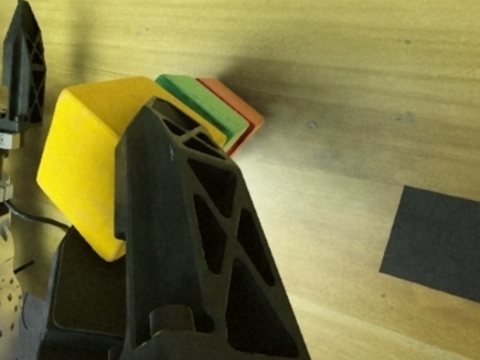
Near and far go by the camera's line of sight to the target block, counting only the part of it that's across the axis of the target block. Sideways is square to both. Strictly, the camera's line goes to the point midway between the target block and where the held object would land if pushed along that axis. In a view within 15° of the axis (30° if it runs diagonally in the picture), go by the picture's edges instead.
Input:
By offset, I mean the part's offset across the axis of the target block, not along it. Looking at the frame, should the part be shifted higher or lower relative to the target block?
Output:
Higher
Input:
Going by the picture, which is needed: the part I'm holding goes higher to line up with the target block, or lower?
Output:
higher
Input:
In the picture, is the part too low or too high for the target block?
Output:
It's too low in the picture.
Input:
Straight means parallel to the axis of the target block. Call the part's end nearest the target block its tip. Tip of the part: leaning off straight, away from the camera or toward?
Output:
Toward
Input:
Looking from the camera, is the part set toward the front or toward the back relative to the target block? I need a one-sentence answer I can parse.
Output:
It is set toward the front.
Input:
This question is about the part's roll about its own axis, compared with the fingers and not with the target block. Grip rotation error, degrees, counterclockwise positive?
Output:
+6.7°
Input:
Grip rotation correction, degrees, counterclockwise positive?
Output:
-6.7°
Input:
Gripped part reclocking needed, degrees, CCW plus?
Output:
-6.7°
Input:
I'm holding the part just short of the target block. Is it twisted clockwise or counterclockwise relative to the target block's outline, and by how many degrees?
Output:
Counterclockwise, 5.5 degrees.
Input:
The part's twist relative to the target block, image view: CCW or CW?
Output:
CCW
